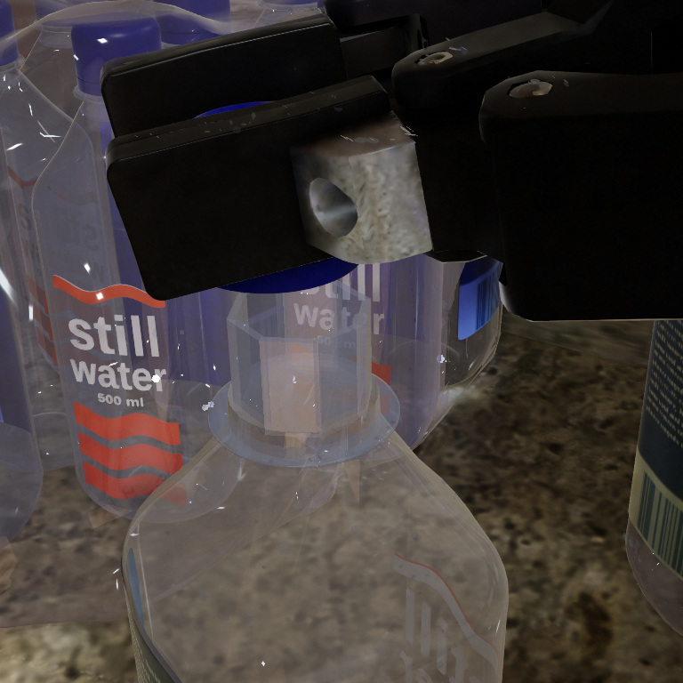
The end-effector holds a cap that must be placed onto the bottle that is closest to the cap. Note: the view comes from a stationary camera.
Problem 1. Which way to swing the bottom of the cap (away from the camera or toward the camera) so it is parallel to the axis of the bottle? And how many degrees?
Toward, 1°
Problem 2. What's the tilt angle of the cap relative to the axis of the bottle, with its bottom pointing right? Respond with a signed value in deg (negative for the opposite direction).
0
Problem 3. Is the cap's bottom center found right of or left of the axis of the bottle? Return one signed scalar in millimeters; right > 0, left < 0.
-3.8
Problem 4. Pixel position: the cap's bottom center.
(273, 251)
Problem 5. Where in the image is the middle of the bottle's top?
(299, 308)
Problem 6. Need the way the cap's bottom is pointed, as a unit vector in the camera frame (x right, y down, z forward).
[0.02, 0.87, 0.50]
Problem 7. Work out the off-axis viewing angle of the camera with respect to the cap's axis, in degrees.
65°
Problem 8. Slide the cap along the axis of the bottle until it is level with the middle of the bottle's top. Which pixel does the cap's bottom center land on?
(276, 310)
